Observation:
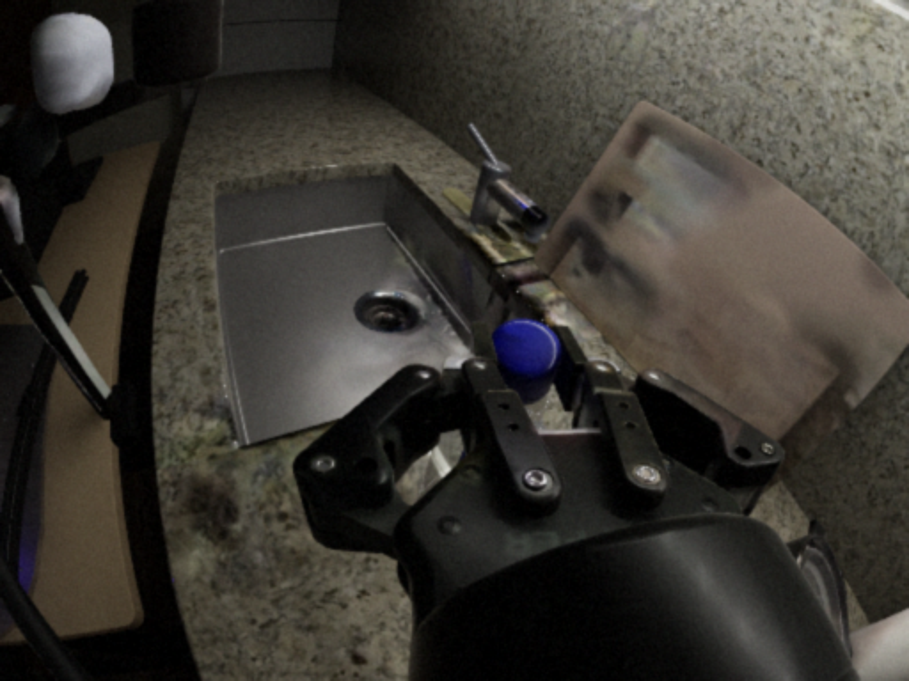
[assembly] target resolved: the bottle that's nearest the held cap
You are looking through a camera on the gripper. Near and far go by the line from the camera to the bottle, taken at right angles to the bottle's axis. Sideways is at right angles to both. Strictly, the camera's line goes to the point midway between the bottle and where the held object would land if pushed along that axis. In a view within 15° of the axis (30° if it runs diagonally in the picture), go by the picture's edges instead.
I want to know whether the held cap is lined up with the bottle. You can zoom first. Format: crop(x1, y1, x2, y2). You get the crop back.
crop(410, 290, 590, 470)
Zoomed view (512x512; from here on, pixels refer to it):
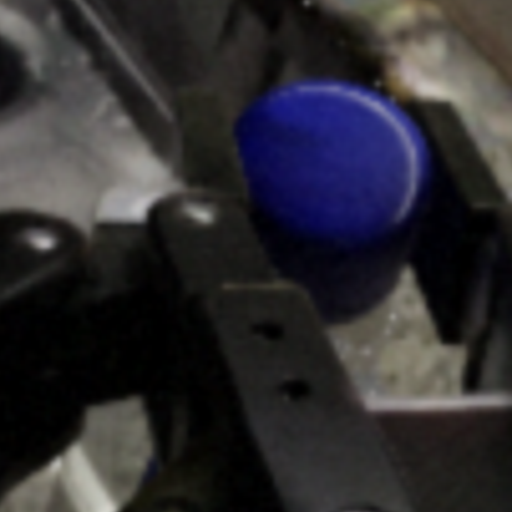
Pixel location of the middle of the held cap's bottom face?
[309, 241]
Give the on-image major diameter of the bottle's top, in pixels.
151
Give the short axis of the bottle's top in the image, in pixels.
112
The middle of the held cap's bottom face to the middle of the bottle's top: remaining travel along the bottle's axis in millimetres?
13.1 mm
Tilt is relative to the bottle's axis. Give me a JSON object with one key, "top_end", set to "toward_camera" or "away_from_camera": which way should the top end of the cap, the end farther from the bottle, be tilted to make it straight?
{"top_end": "away_from_camera"}
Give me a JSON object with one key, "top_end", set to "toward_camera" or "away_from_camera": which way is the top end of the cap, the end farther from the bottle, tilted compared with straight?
{"top_end": "toward_camera"}
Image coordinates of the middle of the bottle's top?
[328, 295]
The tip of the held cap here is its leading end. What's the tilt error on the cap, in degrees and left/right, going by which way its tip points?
6° right
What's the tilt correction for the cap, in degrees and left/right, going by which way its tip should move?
6° left
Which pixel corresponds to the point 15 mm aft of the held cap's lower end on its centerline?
[323, 187]
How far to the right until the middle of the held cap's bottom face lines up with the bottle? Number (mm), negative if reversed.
+6.7
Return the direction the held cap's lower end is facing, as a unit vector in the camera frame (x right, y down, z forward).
[0.00, 0.59, 0.81]
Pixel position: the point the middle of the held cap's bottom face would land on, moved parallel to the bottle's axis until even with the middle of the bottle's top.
[285, 290]
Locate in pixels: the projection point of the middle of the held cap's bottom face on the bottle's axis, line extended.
[355, 246]
